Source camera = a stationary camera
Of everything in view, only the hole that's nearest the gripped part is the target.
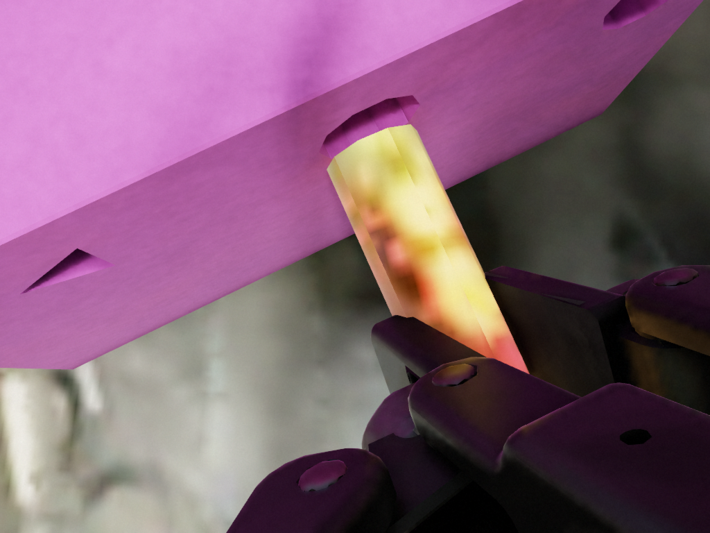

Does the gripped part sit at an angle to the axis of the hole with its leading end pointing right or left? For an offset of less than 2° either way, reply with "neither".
Right

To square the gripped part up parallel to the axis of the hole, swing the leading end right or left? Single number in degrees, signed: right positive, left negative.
-3

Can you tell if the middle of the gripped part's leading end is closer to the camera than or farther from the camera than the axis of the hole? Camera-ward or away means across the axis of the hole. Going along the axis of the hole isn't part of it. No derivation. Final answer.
Farther

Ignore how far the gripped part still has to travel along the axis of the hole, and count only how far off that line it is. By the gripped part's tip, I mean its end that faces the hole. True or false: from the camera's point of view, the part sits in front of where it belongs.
False

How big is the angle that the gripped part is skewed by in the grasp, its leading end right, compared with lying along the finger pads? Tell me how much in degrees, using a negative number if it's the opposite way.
-1
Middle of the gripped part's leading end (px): [371, 148]

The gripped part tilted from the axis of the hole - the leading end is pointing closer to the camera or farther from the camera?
Closer

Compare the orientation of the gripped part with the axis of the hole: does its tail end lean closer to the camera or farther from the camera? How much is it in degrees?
2° farther
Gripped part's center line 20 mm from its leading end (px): [416, 248]
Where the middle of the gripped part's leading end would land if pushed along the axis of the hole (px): [366, 139]
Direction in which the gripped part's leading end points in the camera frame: [-0.40, -0.91, 0.11]
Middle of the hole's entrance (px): [369, 128]
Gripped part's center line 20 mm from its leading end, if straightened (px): [421, 245]
